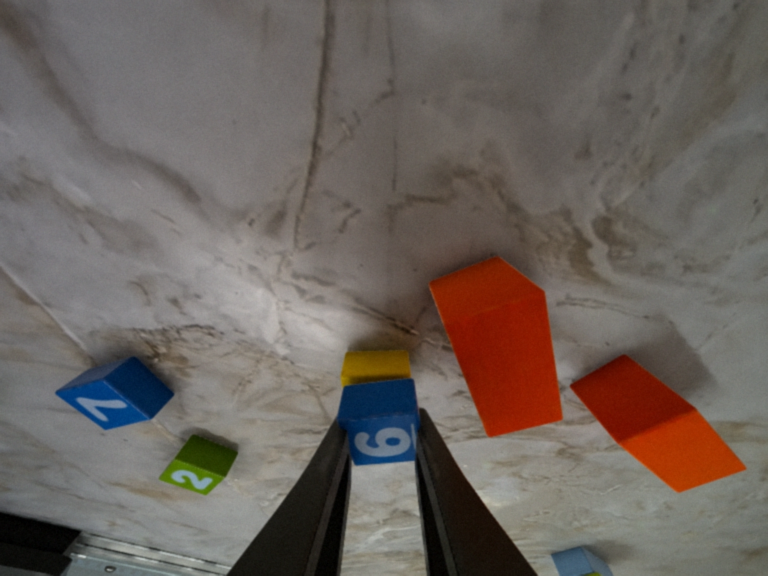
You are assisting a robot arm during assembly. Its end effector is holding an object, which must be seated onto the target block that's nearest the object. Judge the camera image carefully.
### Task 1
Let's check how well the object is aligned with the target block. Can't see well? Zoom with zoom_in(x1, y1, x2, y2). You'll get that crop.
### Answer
zoom_in(300, 360, 440, 500)
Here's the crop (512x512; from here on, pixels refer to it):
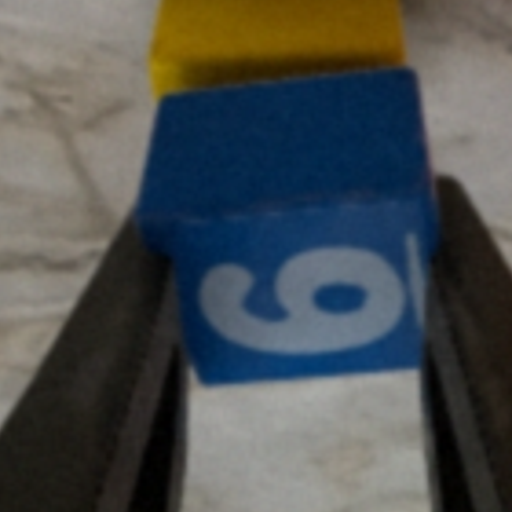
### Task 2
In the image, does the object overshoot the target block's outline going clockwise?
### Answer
No.
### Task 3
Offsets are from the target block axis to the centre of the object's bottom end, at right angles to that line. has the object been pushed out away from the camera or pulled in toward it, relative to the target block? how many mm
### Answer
pulled in toward the camera, 1.7 mm
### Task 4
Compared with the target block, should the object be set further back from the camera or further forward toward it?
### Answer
Further back
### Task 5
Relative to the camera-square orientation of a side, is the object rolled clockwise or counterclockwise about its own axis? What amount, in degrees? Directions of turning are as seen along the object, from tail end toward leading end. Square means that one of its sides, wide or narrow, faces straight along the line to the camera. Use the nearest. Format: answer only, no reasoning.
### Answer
counterclockwise, 11°
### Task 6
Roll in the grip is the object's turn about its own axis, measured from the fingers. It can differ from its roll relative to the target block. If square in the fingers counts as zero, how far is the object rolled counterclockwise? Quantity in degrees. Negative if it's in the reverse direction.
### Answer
9
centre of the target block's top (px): [281, 146]
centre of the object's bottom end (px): [307, 163]
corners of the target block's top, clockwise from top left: [143, 61], [406, 55], [402, 220], [171, 225]
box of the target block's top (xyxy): [143, 55, 406, 225]
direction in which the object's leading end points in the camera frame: [0.02, -0.43, 0.90]
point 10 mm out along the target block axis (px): [278, 228]
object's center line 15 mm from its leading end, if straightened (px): [306, 302]
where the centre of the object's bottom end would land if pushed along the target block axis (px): [307, 136]
